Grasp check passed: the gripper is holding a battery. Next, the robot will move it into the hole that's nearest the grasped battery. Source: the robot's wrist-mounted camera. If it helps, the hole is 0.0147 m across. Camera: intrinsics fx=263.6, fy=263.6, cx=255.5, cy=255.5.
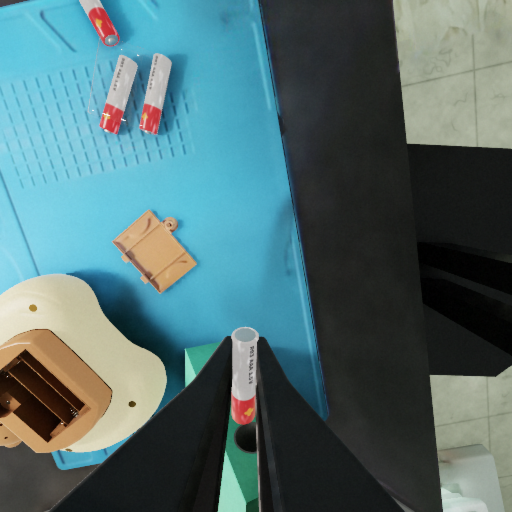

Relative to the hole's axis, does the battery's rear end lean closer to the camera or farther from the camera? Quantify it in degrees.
closer, 11°
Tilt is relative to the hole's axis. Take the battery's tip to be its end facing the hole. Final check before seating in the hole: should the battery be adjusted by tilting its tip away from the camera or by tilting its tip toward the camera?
It should be adjusted by tilting its tip 11° toward the camera.
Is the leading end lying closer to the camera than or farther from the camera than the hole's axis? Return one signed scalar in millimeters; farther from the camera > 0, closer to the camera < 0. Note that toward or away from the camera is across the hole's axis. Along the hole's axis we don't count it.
0.3
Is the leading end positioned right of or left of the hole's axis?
left
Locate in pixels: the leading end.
(243, 415)
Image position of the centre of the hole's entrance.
(251, 436)
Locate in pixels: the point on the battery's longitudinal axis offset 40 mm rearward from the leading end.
(245, 342)
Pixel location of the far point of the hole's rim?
(252, 423)
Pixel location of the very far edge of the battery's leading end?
(243, 405)
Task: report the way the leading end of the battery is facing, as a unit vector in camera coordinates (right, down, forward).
[-0.03, 0.93, 0.38]
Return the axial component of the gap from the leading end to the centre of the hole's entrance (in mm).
10.6 mm
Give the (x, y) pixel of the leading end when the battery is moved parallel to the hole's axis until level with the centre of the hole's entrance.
(242, 435)
